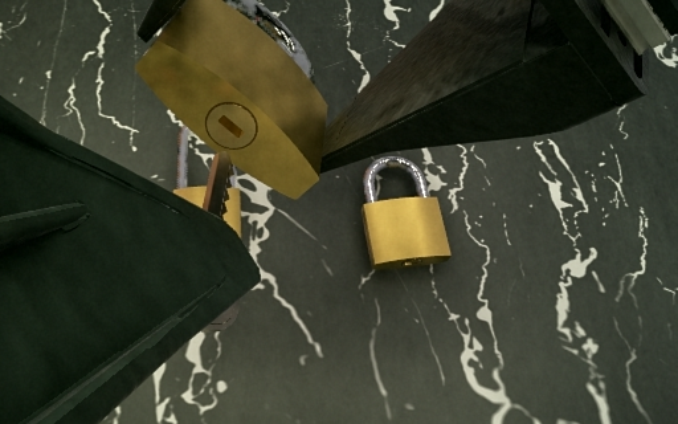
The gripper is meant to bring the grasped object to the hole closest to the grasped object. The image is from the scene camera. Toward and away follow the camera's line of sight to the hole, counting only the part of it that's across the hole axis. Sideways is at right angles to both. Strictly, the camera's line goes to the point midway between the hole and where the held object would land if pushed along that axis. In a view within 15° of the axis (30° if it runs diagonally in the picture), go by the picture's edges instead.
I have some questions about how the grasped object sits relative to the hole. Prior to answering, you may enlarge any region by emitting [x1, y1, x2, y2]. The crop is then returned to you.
[170, 90, 330, 250]
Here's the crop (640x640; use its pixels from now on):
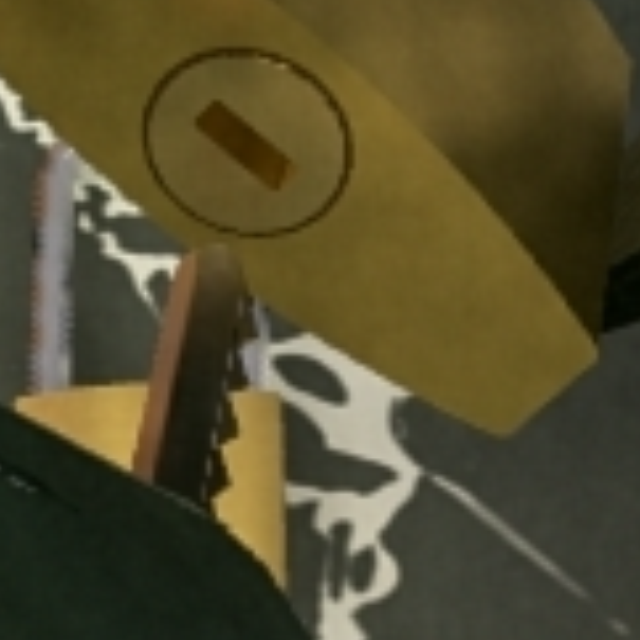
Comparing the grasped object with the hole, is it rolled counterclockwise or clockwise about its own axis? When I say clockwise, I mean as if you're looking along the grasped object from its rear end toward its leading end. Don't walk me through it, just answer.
clockwise
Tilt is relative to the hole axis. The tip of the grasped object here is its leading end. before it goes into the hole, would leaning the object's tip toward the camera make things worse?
yes
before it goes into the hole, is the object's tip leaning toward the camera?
yes
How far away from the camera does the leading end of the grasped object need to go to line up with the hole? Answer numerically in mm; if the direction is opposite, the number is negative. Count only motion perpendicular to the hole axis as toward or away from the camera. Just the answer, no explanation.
-0.2
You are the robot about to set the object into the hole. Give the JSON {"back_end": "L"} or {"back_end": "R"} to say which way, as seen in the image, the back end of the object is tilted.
{"back_end": "R"}
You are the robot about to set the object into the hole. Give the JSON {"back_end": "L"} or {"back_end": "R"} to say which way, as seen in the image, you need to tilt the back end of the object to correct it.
{"back_end": "L"}
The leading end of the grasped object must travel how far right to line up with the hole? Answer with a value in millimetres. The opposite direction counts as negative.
-0.5
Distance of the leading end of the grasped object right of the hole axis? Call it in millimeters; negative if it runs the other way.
0.5
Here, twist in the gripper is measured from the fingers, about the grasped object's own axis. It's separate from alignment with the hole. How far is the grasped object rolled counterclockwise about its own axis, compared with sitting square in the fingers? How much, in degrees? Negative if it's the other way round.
-7.2
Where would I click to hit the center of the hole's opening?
(246, 146)
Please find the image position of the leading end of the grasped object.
(218, 254)
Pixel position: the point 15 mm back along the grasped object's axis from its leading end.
(176, 462)
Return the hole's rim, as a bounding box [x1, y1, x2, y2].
[189, 97, 303, 194]
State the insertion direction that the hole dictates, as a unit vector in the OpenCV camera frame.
[0.03, -0.58, 0.82]
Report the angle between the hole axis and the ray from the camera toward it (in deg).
29.9°
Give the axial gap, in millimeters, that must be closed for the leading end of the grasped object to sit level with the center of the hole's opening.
11.3 mm
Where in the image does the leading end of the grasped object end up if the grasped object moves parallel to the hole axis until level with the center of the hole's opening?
(253, 152)
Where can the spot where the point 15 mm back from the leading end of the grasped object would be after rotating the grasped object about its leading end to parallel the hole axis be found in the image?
(163, 412)
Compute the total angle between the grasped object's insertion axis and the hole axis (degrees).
12.1°
